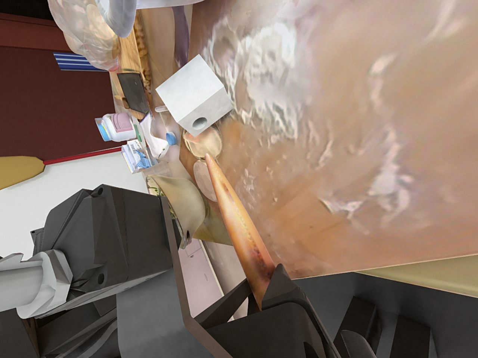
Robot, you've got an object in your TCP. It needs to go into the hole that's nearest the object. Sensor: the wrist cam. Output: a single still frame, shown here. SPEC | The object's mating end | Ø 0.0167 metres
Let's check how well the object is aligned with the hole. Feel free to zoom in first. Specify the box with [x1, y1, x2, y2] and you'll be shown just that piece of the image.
[140, 100, 260, 220]
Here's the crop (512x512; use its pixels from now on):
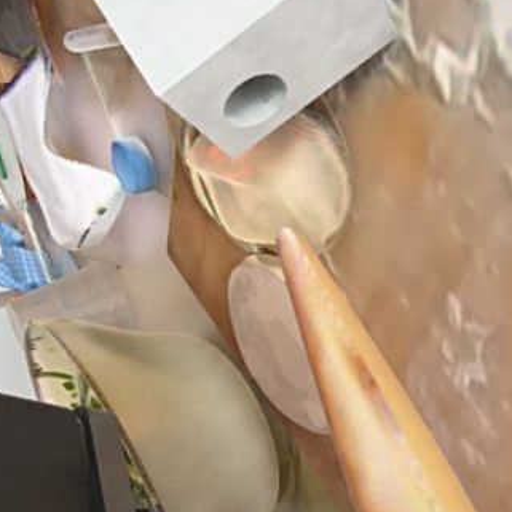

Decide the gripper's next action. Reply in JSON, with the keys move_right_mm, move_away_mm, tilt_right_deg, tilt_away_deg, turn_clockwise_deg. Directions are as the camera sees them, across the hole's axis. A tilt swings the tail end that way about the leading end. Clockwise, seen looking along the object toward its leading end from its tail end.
{"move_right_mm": 11.7, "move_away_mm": 1.6, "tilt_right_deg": 8, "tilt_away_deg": -1, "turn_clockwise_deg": 0}
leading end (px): (284, 230)
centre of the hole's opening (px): (255, 101)
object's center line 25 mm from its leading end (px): (327, 323)
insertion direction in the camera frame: [-0.55, -0.80, 0.22]
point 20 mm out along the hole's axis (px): (296, 161)

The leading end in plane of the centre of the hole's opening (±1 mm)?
no
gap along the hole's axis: 34.4 mm
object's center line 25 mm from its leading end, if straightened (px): (340, 315)
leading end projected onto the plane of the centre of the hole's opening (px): (213, 123)
